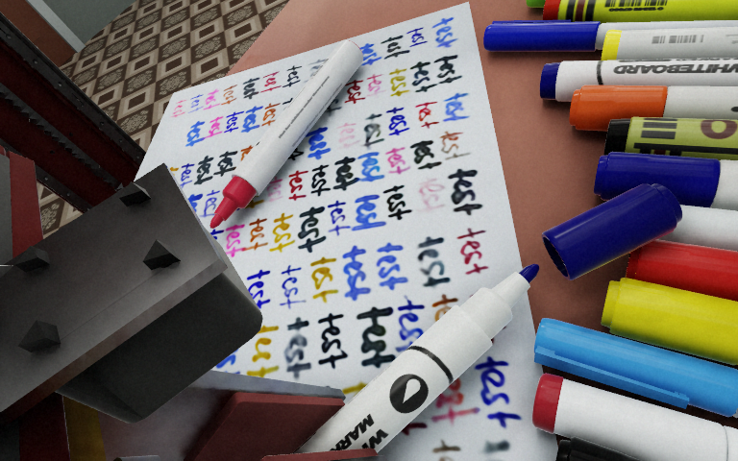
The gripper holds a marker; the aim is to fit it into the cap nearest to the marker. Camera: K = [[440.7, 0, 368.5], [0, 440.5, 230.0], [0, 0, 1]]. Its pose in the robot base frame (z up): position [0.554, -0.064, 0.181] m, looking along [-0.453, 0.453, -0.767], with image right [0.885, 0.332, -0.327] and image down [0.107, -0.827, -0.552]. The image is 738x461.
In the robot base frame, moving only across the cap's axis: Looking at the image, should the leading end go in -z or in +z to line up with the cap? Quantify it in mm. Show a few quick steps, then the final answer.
Move down in the image ≈ 0.1 mm, along [0.57, -0.69, -0.44]
Move away from the camera ≈ -0.1 mm, along [-0.21, 0.40, -0.89]
z: 0.1 × -0.44 + -0.1 × -0.89 = 0.0 mm
Answer: 0.0 mm
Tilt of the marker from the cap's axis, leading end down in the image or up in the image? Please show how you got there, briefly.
Leading end at (538, 264)
50 mm back along its center line: (416, 376)
If it were straight, that would be at (393, 334)
The difference has a component of 46.5 px down in the image
At about 3.35 px/mm, that's 46.5 / 3.35 = 13.9 mm
Its tail end leans asin(13.9 / 50) = 16° that way, so its leading end points up in the image
Answer: up
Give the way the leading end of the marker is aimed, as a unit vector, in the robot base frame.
[0.56, 0.82, 0.08]
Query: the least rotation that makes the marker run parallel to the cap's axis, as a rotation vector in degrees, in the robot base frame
[2, 1, -18]
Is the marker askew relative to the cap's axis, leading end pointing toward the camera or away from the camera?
away
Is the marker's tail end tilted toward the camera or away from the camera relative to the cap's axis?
toward
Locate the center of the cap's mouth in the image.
(555, 256)
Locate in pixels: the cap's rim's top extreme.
(543, 237)
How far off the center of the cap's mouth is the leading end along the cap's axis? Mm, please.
5.3 mm
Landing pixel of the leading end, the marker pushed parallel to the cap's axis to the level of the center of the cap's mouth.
(555, 256)
